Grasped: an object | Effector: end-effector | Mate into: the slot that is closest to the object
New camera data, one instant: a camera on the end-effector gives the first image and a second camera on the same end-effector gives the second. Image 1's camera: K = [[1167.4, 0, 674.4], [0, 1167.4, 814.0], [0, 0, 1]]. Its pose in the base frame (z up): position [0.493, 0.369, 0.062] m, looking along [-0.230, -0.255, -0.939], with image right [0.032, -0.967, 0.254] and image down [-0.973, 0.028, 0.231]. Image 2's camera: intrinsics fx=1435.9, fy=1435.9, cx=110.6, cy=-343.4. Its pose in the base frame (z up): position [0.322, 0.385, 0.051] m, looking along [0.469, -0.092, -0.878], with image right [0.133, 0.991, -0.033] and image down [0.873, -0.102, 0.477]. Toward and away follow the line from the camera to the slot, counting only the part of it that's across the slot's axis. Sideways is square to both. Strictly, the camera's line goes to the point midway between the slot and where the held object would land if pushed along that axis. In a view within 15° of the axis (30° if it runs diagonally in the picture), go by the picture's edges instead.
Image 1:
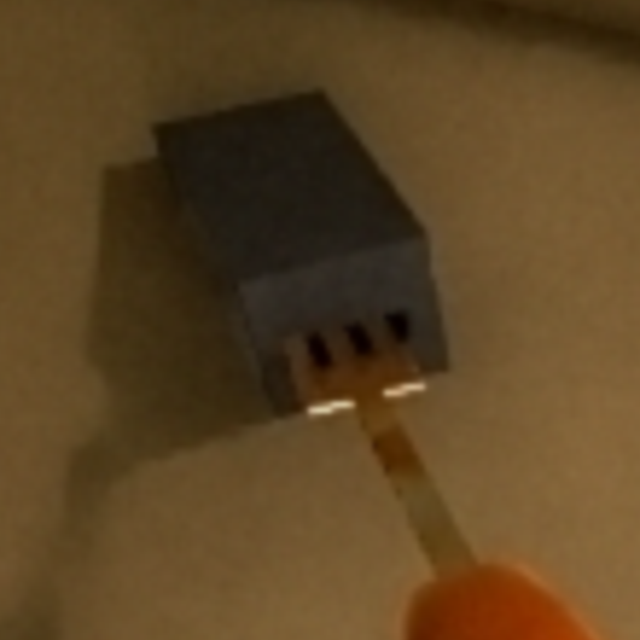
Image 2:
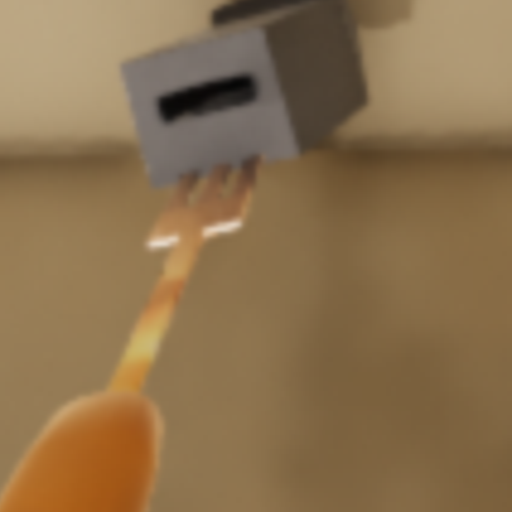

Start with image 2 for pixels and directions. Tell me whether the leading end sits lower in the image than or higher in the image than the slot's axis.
Lower
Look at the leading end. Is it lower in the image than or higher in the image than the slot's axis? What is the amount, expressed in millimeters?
Lower, 11 mm
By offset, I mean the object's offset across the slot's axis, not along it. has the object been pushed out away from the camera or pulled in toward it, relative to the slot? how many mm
pulled in toward the camera, 2 mm
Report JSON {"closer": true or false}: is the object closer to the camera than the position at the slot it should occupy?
{"closer": true}
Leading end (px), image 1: (331, 329)
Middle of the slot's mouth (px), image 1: (351, 341)
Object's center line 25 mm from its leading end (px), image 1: (365, 389)
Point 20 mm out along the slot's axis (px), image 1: (392, 409)
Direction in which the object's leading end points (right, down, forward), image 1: [-0.38, -0.60, 0.70]
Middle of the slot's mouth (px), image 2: (206, 98)
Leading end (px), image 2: (223, 165)
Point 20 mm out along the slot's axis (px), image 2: (168, 118)
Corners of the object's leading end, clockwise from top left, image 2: (182, 172), (262, 152), (265, 158), (184, 179)
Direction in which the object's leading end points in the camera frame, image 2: [0.26, -0.08, 0.96]
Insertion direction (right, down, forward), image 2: [0.39, 0.11, 0.91]
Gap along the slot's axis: 13 mm
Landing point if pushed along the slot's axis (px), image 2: (245, 150)
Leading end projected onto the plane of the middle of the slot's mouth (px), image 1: (305, 286)
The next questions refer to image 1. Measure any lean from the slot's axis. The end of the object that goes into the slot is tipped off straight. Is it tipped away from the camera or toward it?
away
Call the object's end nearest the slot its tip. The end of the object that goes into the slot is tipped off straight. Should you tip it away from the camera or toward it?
toward
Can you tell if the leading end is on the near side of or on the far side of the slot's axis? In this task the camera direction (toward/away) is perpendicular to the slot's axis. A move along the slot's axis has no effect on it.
Near side
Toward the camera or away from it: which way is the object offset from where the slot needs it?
Toward
